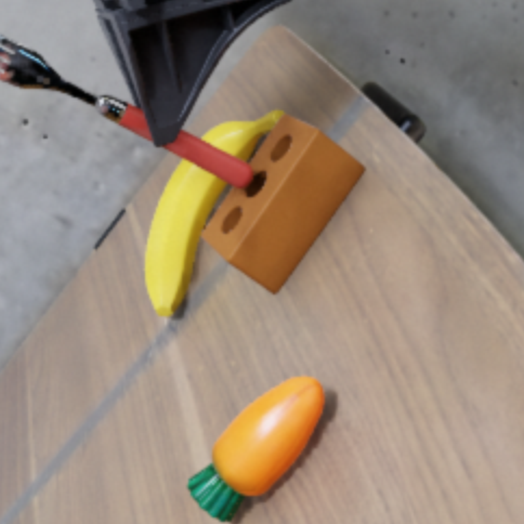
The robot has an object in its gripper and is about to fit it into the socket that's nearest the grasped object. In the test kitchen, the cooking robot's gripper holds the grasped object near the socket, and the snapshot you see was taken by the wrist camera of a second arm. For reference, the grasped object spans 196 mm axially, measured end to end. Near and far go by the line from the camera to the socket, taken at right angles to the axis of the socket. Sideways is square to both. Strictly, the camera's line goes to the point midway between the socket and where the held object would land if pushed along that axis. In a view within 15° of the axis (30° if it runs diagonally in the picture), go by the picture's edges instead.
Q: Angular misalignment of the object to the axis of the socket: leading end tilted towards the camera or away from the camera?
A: towards
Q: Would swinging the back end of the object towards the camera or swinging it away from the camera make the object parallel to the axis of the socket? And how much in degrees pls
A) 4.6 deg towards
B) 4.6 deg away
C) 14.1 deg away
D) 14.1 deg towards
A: A
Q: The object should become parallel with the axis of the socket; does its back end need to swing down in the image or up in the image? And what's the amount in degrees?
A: up, 5.7 deg
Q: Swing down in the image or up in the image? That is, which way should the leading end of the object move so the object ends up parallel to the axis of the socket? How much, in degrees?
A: down, 5.7 deg
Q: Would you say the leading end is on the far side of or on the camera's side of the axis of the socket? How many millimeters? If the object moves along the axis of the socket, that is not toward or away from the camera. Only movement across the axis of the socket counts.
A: Unclear from this view: probably between 6 mm to the camera's side and 7 mm to the far side. A closer look or another angle would help.
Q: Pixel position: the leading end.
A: (249, 180)
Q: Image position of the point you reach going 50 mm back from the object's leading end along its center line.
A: (178, 139)
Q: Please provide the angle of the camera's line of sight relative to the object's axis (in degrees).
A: 70.8 deg
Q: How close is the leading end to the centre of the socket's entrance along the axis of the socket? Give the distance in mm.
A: 5 mm
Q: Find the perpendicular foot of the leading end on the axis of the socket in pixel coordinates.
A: (250, 179)
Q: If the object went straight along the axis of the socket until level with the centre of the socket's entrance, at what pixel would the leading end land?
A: (255, 184)
